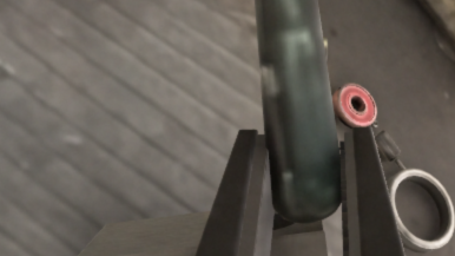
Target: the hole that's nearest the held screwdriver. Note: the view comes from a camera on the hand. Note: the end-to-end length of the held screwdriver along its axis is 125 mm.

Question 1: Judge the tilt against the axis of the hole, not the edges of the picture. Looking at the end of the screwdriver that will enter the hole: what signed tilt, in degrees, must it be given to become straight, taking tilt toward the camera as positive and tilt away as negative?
20.3°

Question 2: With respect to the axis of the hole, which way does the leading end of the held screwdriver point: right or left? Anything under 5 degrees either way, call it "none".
none

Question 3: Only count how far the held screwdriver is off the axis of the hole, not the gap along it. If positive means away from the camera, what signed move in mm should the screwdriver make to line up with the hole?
+8.1 mm

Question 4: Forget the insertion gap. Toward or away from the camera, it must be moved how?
Away from the camera
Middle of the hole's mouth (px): (252, 224)
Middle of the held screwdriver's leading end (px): (310, 218)
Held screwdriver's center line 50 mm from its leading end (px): (283, 24)
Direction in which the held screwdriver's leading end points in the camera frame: [0.12, 0.91, 0.40]
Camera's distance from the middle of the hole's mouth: 20.1 cm
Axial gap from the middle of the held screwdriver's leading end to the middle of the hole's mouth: 1.7 mm
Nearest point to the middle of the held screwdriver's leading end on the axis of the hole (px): (252, 218)
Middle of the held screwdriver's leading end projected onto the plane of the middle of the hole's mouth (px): (311, 225)
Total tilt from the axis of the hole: 20.3 degrees
